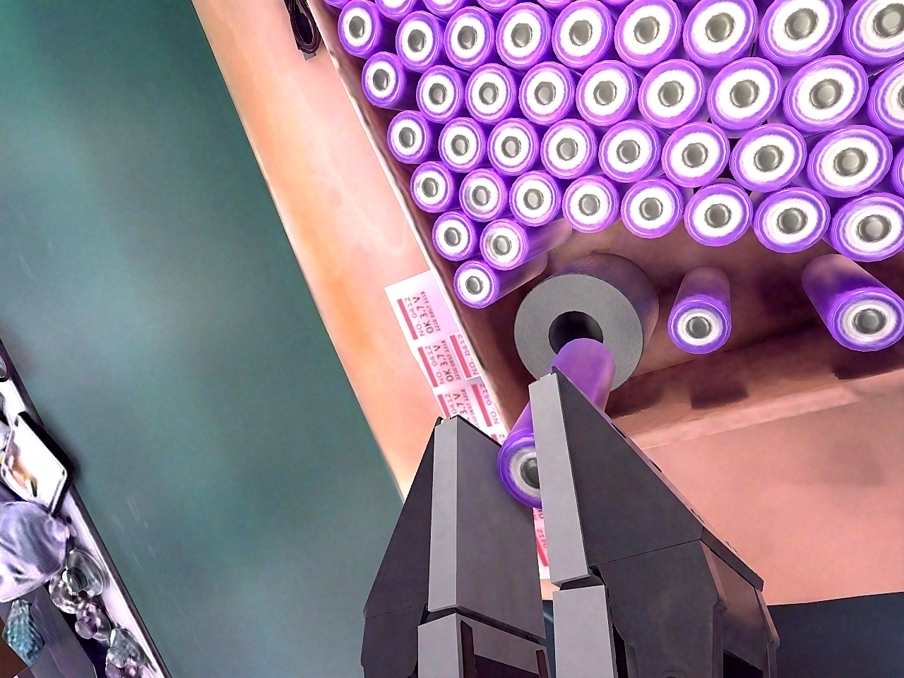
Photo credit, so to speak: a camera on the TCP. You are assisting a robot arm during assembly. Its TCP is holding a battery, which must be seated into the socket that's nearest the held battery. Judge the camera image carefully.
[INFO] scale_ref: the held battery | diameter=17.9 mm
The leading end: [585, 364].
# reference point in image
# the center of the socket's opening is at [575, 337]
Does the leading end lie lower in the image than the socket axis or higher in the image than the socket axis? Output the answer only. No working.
Higher
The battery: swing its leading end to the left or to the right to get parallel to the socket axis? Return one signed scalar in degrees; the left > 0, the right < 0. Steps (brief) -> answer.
Leading end at [585, 364]
50 mm back along its center line: [552, 440]
If it were straight, that would be at [537, 435]
The difference has a component of 15.6 px to the right
At about 4.35 px/mm, that's 15.6 / 4.35 = 3.6 mm
Its back end leans asin(3.6 / 50) = 4° that way, so its leading end points to the left
Final answer: -4
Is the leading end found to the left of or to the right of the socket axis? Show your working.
Leading end at [585, 364], socket at [575, 337]
Gap along the axis ≈ 33.2 mm
Pushed straight in, it lands at [606, 334]
Its miss has a component of 30.7 px to the right
Scale that way ≈ 2.75 px/mm
Offset = 30.7 / 2.75 = 11.2 mm
Final answer: Right
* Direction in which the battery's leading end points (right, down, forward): [0.37, -0.30, 0.88]
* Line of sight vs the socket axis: 22 degrees
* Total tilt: 4 degrees
